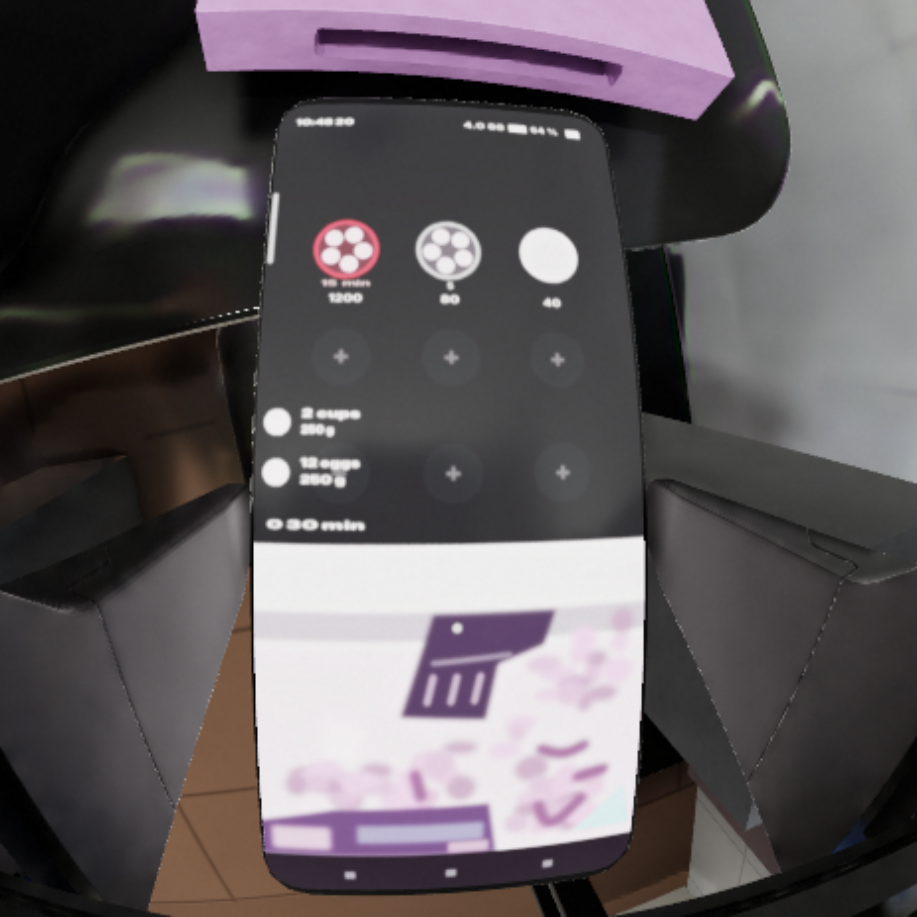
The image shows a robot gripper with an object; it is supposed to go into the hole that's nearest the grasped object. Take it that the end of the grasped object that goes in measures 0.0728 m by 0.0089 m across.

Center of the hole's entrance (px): (474, 54)
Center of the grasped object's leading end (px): (444, 107)
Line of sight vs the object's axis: 51°
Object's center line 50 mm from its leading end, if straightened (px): (454, 313)
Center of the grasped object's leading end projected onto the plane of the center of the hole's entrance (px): (441, 61)
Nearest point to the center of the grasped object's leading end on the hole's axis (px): (479, 101)

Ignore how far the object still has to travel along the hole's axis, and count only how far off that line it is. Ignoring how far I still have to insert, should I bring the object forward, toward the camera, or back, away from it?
I should bring it forward.

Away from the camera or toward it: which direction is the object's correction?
Toward the camera.

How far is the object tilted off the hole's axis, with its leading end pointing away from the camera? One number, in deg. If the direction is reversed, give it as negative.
0

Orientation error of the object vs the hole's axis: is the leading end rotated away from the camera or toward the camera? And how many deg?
0°

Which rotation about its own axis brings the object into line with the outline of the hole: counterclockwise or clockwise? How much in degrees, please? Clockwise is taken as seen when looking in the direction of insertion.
Clockwise, 4°

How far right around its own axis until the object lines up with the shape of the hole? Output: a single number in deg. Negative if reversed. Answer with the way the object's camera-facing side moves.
4

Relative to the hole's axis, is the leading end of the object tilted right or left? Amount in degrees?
Right, 1°
